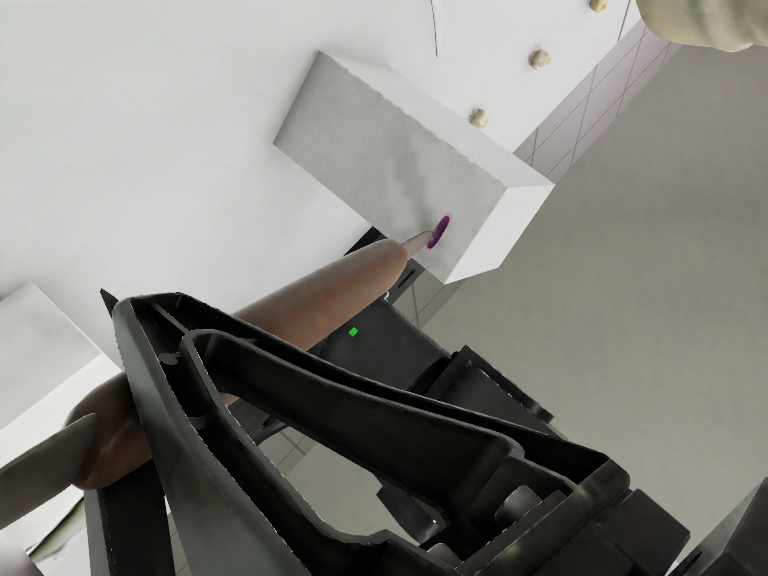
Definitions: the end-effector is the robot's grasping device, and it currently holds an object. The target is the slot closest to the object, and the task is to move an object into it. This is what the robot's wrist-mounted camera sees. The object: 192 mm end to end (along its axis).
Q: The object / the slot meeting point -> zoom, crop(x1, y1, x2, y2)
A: crop(350, 180, 470, 300)
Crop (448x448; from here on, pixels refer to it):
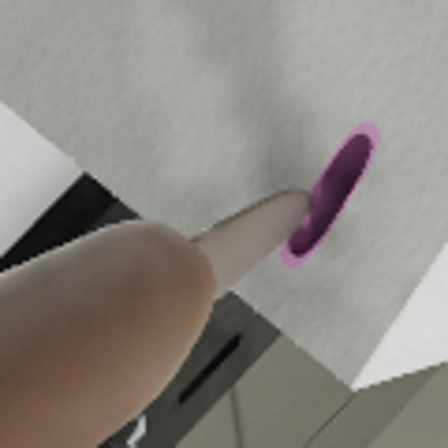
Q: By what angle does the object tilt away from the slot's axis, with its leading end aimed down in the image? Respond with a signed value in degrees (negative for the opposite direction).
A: -7
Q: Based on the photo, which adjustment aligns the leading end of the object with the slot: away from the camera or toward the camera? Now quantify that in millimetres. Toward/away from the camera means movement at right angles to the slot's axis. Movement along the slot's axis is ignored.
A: Toward, 2.5 mm
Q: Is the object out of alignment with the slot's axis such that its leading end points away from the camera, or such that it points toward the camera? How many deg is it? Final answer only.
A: Away, 7 degrees
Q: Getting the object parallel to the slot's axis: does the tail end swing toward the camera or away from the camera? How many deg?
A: Away, 7 degrees
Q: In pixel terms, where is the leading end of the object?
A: [306, 209]
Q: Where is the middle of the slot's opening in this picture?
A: [329, 195]
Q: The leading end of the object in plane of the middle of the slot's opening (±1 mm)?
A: Yes
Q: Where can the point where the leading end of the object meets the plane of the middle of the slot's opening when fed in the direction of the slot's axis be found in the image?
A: [307, 209]
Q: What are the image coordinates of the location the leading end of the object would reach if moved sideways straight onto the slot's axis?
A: [329, 195]
